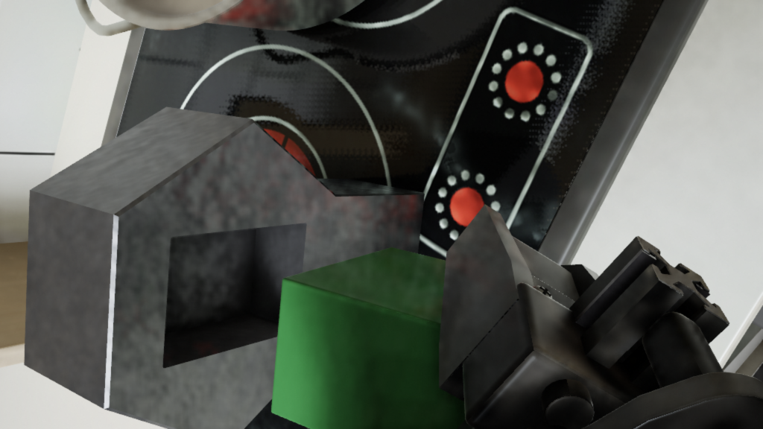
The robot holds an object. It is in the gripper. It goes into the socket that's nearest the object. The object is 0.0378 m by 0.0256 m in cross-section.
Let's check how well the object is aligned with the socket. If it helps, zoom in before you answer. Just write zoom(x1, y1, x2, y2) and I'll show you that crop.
zoom(70, 19, 480, 429)
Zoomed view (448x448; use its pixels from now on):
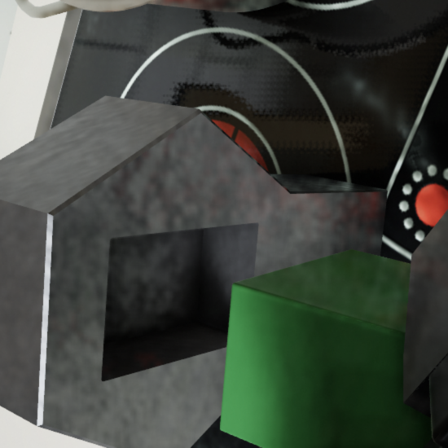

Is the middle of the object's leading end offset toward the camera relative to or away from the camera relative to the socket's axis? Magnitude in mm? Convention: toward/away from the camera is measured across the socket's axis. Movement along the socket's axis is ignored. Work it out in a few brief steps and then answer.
Leading end at (290, 331), socket at (186, 295)
Gap along the axis ≈ 23.4 mm
Pushed straight in, it lands at (200, 300)
Its miss has a component of 14.8 px away from the camera
Scale that way ≈ 3.51 px/mm
Offset = 14.8 / 3.51 = 4.2 mm
Answer: Away, 4.2 mm

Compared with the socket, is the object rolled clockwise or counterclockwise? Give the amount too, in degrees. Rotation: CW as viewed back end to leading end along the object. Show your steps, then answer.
Across its leading end, its midline runs from (284, 396) to (297, 263)
Matched to the socket, that would run from (283, 397) to (298, 263)
So it's rolled about 2° counterclockwise
Answer: Counterclockwise, 2 deg

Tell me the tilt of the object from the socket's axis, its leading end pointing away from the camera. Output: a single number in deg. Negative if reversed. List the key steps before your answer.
Leading end at (290, 331)
20 mm back along its center line: (387, 361)
If it were straight, that would be at (382, 361)
The difference has a component of 5.1 px away from the camera
At about 2.89 px/mm, that's 5.1 / 2.89 = 1.8 mm
Its back end leans asin(1.8 / 20) = 5° that way, so its leading end points toward the camera
Answer: -5

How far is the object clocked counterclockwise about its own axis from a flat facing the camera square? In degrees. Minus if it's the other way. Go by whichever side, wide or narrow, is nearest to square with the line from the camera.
23
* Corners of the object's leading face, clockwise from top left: (230, 282), (351, 248), (337, 368), (218, 430)
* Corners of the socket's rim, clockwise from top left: (110, 238), (258, 222), (248, 341), (101, 382)
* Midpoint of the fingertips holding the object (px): (403, 351)
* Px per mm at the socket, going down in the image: 5.2
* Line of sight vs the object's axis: 59 deg
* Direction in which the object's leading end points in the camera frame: [-0.85, -0.19, 0.49]
